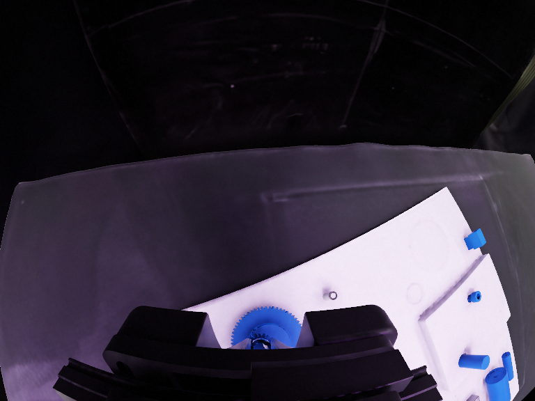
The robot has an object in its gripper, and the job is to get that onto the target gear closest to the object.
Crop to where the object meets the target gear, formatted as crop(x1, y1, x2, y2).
crop(210, 300, 310, 400)
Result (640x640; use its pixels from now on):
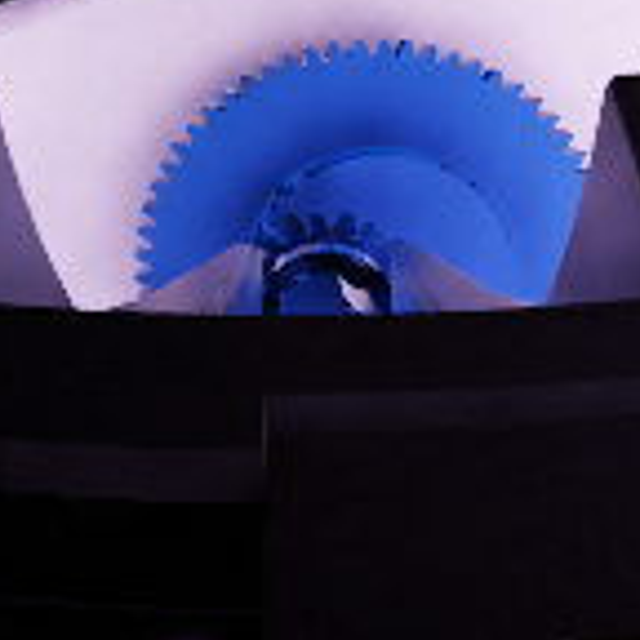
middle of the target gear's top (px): [382, 279]
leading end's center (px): [323, 296]
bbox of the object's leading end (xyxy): [229, 208, 417, 383]
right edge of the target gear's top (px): [518, 275]
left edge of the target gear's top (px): [245, 279]
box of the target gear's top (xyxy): [245, 150, 518, 404]
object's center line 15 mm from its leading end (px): [326, 312]
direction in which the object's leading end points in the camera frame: [-0.04, 0.48, 0.88]
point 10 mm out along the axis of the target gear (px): [388, 292]
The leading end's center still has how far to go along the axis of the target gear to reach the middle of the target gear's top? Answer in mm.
Hard to tell from nearly end-on: roughly 3 to 23 mm. A look from the side would settle it.
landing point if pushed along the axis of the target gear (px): [322, 287]
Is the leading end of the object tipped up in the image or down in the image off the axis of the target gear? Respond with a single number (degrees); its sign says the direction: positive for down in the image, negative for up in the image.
3
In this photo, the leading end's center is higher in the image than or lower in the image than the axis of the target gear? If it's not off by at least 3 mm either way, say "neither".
neither
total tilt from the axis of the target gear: 3°
